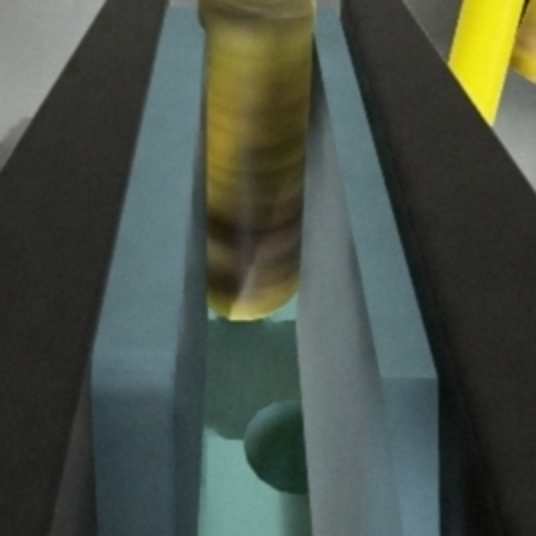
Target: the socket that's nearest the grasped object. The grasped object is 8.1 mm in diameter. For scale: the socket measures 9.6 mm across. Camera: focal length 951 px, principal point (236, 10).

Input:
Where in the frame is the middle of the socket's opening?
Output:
(296, 444)

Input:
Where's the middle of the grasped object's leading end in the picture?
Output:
(249, 296)

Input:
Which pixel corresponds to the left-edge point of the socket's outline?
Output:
(243, 440)

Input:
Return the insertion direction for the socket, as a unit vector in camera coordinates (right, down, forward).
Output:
[-0.01, 0.87, 0.50]

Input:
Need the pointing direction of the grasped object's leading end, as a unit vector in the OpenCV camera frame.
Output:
[-0.02, 0.91, 0.42]

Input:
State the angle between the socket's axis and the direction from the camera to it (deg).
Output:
35.9°

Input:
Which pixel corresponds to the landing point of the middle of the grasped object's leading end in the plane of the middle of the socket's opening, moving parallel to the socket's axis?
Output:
(244, 447)

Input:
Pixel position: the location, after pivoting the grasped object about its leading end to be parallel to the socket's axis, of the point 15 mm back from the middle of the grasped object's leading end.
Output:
(253, 147)

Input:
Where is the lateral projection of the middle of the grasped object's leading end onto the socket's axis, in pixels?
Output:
(307, 294)

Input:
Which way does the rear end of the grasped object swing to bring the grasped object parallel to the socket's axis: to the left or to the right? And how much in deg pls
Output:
0.0°

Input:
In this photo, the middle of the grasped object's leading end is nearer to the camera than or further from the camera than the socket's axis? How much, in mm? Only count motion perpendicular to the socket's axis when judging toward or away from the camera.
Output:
Nearer, 0.7 mm

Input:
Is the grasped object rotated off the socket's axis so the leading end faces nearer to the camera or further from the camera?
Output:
Nearer

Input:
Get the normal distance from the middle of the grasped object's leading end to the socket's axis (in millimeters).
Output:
4.7 mm
